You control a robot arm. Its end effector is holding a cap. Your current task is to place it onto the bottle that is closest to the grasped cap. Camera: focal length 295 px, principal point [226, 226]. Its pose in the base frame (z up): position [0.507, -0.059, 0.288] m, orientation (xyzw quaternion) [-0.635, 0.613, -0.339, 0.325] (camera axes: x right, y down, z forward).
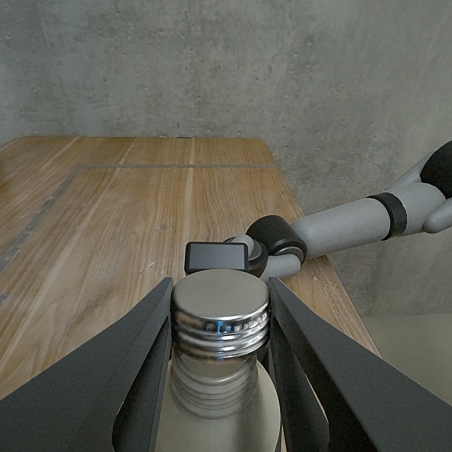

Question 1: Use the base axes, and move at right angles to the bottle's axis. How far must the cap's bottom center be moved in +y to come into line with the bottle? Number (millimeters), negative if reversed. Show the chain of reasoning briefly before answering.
Move right ≈ -2.2 mm, along [0.02, -1.00, 0.00]
Move away from the camera ≈ -1.0 mm, along [1.00, 0.02, 0.00]
y: -2.2 × -1.0 + -1.0 × 0.02 = 2.2 mm
=> 2.2

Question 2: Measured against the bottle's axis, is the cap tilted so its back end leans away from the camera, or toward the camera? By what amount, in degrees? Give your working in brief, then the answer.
If it were straight, the cap would be seen about 37° from end-on
It's seen about 54° from end-on
Its back end leans 54 - 37 = 17° away from the camera, so its bottom points toward the camera
=> 17 degrees away

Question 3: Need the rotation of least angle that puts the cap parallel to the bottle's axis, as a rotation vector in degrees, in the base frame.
[2, -17, 0]

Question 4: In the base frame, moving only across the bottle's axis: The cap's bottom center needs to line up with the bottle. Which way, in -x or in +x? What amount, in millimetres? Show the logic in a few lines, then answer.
Move right ≈ -2.2 mm, along [0.02, -1.00, 0.00]
Move away from the camera ≈ -1.0 mm, along [1.00, 0.02, 0.00]
x: -2.2 × 0.02 + -1.0 × 1.0 = -1.0 mm
=> 1.0 mm -x

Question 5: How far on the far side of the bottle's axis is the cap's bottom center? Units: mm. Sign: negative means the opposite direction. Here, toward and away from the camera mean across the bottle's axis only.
1.0

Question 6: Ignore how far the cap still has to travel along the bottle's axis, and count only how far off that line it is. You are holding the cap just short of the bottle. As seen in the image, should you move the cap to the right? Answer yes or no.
No

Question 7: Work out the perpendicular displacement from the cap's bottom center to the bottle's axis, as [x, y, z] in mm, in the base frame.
[-1.1, 2.2, 0.0]

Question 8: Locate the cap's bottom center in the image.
[220, 327]

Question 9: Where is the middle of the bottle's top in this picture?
[214, 341]

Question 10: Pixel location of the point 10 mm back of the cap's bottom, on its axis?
[220, 305]

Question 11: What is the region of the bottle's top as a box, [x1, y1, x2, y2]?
[172, 308, 255, 382]

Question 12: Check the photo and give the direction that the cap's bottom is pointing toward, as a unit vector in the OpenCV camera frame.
[-0.01, 0.96, 0.29]

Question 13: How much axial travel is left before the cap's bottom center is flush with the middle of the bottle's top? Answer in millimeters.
7.4 mm

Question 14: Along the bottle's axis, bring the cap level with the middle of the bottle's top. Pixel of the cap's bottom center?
[220, 339]

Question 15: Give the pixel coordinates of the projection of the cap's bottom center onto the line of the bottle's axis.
[215, 329]
